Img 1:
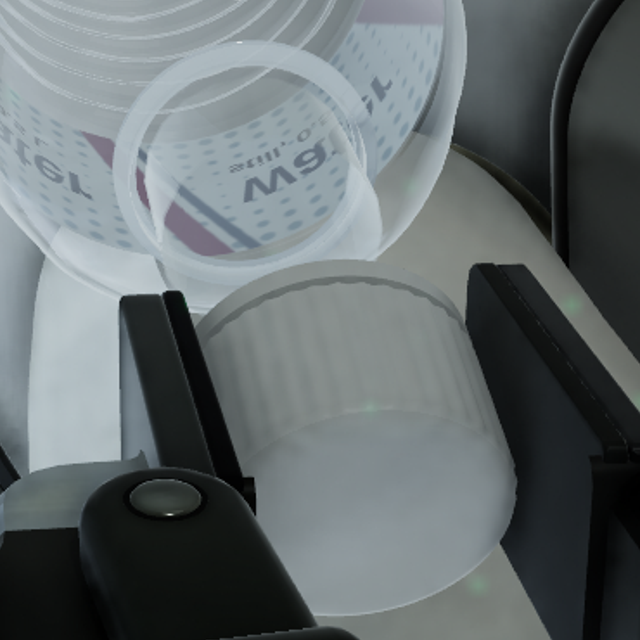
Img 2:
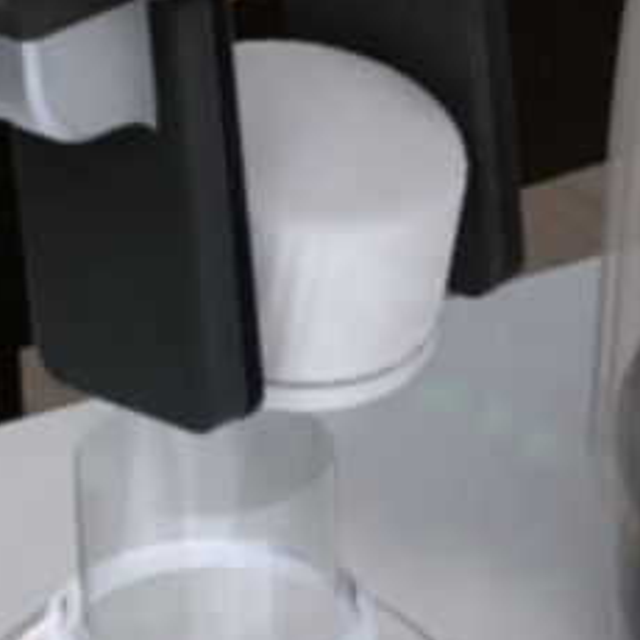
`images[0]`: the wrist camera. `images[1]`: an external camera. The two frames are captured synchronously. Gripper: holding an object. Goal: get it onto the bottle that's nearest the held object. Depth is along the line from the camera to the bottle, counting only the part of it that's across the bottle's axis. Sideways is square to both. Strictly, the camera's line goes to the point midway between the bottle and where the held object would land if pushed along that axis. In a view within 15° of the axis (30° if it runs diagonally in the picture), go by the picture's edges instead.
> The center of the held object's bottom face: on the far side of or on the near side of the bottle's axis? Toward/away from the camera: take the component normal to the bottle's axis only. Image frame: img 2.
near side
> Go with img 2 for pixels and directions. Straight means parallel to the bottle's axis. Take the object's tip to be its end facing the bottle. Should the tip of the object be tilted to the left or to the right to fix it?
The tip should be tilted to the right.
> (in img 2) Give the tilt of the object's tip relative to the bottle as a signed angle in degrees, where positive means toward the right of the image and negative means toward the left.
-10°
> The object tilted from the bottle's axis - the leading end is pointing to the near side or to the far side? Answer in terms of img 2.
far side
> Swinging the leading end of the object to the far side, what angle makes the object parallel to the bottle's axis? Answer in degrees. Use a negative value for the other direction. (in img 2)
-10
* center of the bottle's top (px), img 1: (270, 238)
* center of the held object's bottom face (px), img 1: (322, 370)
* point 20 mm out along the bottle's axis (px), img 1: (307, 339)
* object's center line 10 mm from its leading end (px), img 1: (343, 450)
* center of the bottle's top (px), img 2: (203, 451)
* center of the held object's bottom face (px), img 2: (271, 307)
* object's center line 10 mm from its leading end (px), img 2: (290, 211)
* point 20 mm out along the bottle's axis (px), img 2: (196, 240)
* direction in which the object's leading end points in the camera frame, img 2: [-0.13, 0.76, 0.63]
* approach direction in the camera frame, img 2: [0.04, 0.87, 0.50]
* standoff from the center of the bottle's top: 15 mm
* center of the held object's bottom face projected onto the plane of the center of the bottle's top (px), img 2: (275, 465)
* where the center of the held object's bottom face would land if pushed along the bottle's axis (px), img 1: (293, 292)
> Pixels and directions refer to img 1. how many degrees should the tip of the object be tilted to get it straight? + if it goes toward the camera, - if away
-13°
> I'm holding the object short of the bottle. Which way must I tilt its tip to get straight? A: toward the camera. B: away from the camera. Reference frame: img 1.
B
